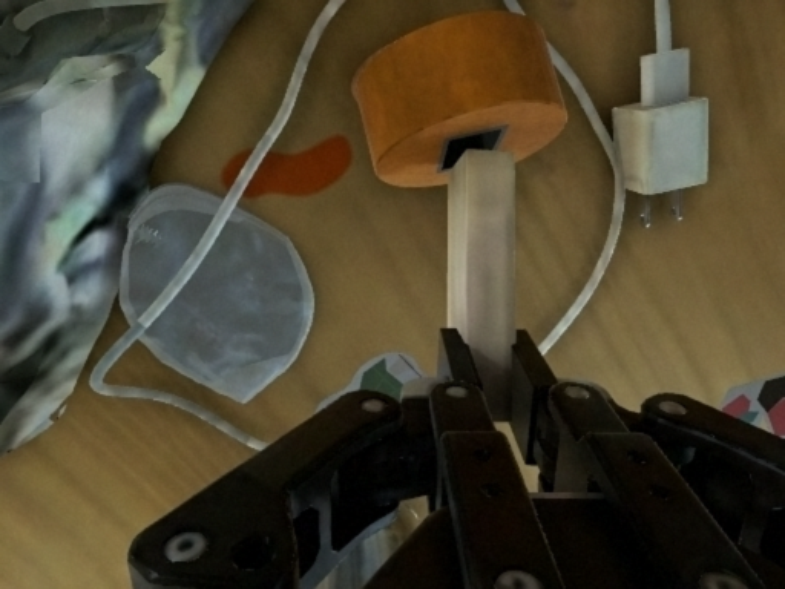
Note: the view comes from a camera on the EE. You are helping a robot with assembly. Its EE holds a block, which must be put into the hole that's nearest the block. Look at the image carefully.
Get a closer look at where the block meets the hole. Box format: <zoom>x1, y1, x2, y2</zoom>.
<zoom>350, 90, 740, 480</zoom>
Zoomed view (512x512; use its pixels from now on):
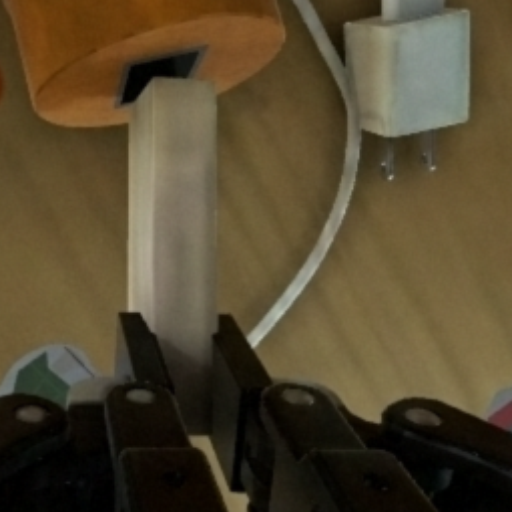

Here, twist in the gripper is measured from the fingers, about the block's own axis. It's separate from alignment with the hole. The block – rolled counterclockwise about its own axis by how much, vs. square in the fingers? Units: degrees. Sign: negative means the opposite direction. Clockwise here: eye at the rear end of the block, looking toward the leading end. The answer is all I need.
-5.8

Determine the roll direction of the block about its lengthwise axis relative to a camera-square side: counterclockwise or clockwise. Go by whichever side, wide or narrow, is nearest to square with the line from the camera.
Clockwise

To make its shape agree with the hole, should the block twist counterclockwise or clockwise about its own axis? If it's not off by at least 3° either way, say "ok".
Counterclockwise

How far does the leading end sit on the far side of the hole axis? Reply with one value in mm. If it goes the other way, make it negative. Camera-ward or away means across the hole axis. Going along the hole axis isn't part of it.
-5

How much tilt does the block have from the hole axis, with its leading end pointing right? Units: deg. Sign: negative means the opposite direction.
14.1

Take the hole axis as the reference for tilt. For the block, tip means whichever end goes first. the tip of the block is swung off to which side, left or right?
right
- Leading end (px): (169, 94)
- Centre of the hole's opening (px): (157, 79)
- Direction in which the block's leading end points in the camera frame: [0.01, -1.00, 0.08]
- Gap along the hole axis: 6 mm
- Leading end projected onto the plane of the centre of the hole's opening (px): (163, 70)
